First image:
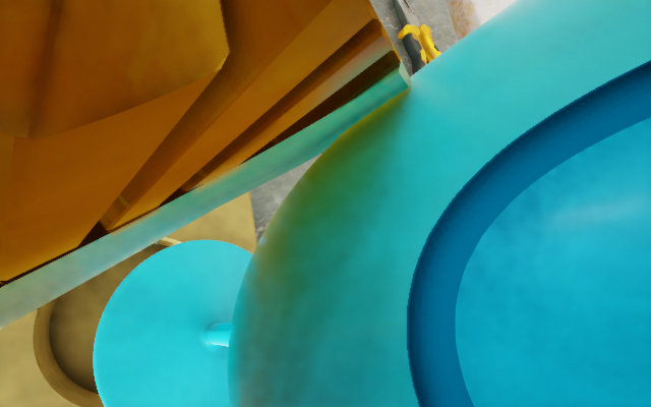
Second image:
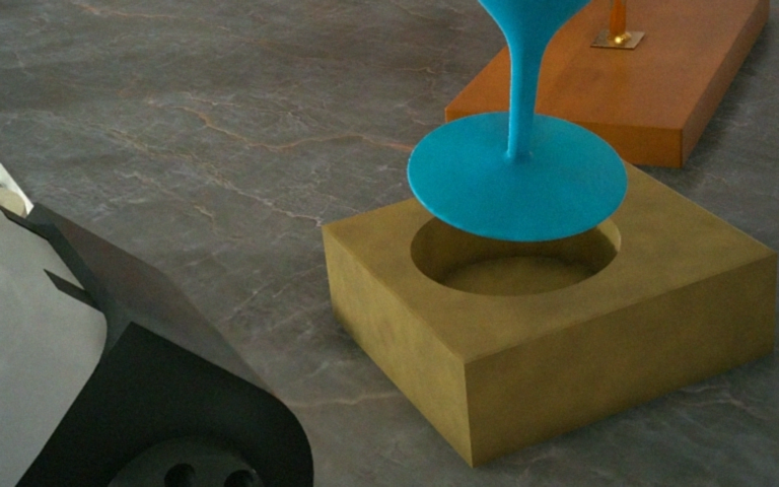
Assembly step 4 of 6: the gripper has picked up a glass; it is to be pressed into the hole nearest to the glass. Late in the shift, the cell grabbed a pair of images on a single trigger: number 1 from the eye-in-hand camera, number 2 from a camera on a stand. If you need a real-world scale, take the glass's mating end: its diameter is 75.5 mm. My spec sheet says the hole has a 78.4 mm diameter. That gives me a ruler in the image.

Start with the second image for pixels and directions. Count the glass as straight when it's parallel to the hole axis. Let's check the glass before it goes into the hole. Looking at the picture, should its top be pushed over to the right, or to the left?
Left

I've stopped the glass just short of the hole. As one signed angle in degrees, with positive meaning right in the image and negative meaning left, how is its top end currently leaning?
6°

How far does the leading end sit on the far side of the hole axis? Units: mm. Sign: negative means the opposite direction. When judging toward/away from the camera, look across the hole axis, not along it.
-24

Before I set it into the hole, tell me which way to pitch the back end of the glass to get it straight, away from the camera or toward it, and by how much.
Away from the camera by 10°

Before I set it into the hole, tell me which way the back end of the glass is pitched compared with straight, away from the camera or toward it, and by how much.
Toward the camera by 10°

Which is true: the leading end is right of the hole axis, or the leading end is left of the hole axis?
Right

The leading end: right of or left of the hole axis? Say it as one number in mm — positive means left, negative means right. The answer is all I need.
-2
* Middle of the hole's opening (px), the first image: [140, 317]
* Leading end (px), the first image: [207, 333]
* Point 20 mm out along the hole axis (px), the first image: [141, 319]
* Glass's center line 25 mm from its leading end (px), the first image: [234, 334]
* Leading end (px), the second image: [517, 174]
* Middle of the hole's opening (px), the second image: [514, 242]
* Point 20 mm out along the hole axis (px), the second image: [511, 194]
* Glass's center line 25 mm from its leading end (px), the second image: [521, 113]
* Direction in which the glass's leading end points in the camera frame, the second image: [-0.01, 0.78, 0.62]
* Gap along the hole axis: 40 mm
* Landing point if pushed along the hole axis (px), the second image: [522, 274]
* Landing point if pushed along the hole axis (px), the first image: [193, 326]

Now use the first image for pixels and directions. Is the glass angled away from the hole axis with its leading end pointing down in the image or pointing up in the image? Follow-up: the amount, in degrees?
3 deg down

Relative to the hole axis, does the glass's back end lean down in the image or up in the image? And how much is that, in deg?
3 deg up
